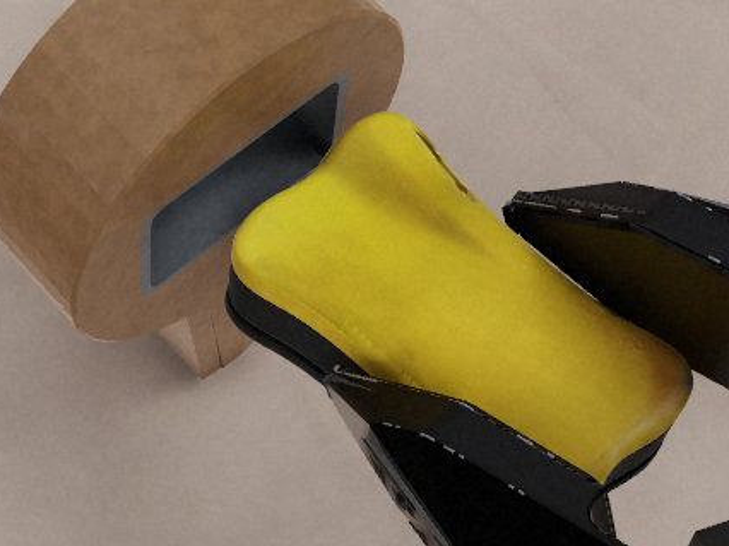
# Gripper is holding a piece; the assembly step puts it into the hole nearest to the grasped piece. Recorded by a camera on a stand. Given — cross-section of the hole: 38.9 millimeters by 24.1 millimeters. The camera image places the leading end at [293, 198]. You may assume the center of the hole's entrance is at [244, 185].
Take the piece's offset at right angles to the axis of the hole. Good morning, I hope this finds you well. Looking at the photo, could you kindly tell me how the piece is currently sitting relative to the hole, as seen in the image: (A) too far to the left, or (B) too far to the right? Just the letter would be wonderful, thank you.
B
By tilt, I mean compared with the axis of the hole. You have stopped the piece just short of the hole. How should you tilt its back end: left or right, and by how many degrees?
Left, 4°
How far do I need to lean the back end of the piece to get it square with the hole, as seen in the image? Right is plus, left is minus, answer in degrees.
-4°
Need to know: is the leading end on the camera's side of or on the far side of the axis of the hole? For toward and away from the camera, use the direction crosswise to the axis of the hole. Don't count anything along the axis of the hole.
camera's side
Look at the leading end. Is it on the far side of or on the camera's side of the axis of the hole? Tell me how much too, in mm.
1.9 mm to the camera's side
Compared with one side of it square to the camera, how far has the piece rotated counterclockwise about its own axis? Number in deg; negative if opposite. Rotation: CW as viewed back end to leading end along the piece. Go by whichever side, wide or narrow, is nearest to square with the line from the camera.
-24
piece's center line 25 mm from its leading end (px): [411, 303]
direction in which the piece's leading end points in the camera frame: [-0.71, -0.66, 0.24]
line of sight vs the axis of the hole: 69°
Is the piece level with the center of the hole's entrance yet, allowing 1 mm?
no
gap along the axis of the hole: 8.0 mm
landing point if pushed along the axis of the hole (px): [259, 164]
